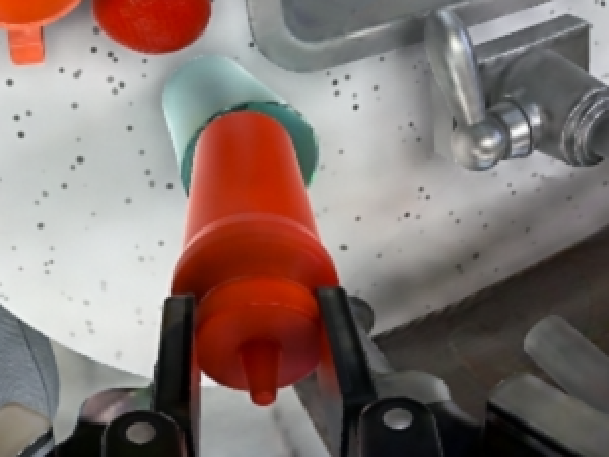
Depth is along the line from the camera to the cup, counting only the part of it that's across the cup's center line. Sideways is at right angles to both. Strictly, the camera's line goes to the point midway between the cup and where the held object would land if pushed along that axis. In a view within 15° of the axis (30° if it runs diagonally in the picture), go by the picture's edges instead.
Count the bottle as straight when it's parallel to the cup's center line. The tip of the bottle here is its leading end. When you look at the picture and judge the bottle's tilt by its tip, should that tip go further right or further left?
The tip should go further left.
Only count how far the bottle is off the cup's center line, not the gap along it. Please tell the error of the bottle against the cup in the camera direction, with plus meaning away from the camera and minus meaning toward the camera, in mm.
-10.9 mm
